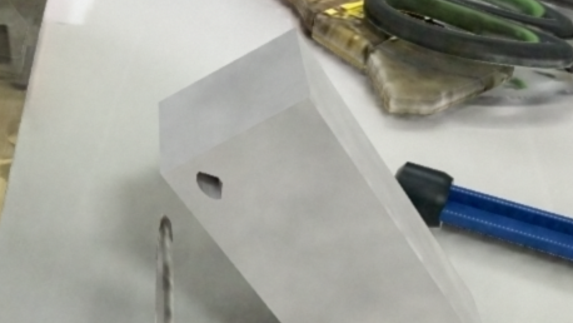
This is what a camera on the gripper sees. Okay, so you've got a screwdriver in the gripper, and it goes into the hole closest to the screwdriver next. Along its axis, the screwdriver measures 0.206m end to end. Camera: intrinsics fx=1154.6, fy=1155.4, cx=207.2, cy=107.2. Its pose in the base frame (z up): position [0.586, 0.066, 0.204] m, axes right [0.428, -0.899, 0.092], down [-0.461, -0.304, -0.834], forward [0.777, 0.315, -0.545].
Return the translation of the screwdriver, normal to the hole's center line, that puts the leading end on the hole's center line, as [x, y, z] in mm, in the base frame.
[4.3, -7.9, 0.5]
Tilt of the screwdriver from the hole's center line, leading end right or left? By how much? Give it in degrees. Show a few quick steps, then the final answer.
Leading end at [165, 218]
20 mm back along its center line: [165, 287]
If it were straight, that would be at [168, 291]
The difference has a component of 2.1 px left
At about 5.79 px/mm, that's 2.1 / 5.79 = 0.4 mm
Its tail end leans asin(0.4 / 20) = 1° that way, so its leading end points right
Answer: right, 1°
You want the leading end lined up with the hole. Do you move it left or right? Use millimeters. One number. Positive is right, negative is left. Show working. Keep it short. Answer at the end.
Leading end at [165, 218], hole at [210, 184]
Gap along the axis ≈ 10.2 mm
Pushed straight in, it lands at [164, 185]
Its miss has a component of 46.0 px left
Scale that way ≈ 5.13 px/mm
Offset = 46.0 / 5.13 = 9.0 mm
Answer: 9.0
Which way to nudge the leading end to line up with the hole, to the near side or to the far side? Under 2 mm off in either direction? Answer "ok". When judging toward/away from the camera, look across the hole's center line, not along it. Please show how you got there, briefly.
Leading end at [165, 218], hole at [210, 184]
Gap along the axis ≈ 10.2 mm
Pushed straight in, it lands at [164, 185]
Its miss has a component of 2.5 px to the near side
Scale that way ≈ 4.09 px/mm
Offset = 2.5 / 4.09 = 0.6 mm
Answer: ok
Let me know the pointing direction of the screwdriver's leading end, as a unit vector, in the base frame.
[0.89, 0.45, -0.04]
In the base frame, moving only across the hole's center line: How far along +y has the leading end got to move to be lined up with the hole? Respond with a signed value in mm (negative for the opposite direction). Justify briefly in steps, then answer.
Move right ≈ 9.0 mm, along [0.47, -0.87, 0.13]
Move to the far side ≈ 0.6 mm, along [0.06, -0.11, -0.99]
y: 9.0 × -0.87 + 0.6 × -0.11 = -7.9 mm
Answer: -7.9
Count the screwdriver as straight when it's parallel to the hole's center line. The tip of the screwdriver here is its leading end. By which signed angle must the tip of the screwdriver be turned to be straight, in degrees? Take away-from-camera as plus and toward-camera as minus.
-3°
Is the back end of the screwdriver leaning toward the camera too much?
Yes
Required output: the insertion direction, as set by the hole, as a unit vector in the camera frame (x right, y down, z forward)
[-0.05, -0.55, 0.83]
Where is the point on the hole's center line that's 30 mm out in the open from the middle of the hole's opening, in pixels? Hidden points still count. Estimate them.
[219, 289]
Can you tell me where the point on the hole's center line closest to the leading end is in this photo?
[213, 217]
